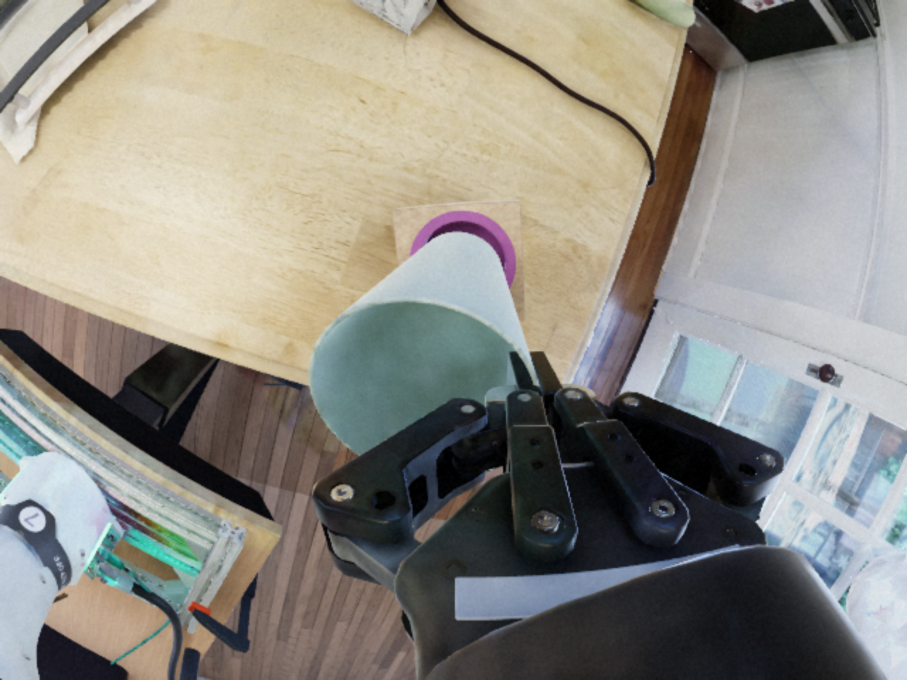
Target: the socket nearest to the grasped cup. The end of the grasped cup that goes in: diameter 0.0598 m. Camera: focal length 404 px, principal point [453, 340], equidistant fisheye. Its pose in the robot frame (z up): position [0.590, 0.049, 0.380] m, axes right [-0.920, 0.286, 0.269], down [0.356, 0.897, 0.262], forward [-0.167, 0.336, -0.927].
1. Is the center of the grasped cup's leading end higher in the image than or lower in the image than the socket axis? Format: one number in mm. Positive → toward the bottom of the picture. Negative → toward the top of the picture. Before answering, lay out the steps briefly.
Leading end at [459, 272], socket at [462, 264]
Gap along the axis ≈ 42.9 mm
Pushed straight in, it lands at [464, 259]
Its miss has a component of 4.2 px toward the top of the picture
Scale that way ≈ 1.31 px/mm
Offset = 4.2 / 1.31 = 3.2 mm
=> -3.2

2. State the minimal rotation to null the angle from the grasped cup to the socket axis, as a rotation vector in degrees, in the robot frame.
[8, -3, -4]

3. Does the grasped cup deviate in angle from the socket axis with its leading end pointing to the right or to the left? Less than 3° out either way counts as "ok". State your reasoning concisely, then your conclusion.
Leading end at [459, 272]
50 mm back along its center line: [448, 308]
If it were straight, that would be at [449, 293]
The difference has a component of 1.1 px to the left
At about 1.87 px/mm, that's 1.1 / 1.87 = 0.6 mm
Its back end leans asin(0.6 / 50) = 1° that way, so its leading end points to the right
=> ok

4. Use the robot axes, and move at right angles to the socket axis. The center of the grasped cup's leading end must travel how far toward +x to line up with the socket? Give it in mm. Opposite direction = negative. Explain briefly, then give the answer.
Move to the right ≈ -2.1 mm, along [-0.88, 0.29, 0.38]
Move toward the bottom of the picture ≈ 3.2 mm, along [0.26, 0.96, -0.11]
x: -2.1 × -0.88 + 3.2 × 0.26 = 2.7 mm
=> +2.7

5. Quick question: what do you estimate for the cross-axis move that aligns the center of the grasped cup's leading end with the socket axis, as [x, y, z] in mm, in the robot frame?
[2.7, 2.5, -1.1]

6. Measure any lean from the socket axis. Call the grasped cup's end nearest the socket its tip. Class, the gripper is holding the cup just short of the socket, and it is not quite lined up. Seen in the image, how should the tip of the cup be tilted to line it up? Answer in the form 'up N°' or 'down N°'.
down 9°

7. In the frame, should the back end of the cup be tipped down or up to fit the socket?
up

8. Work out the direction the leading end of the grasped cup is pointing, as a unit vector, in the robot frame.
[-0.44, -0.15, -0.88]
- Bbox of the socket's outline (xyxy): [419, 221, 505, 305]
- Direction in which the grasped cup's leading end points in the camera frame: [0.13, -0.53, 0.84]
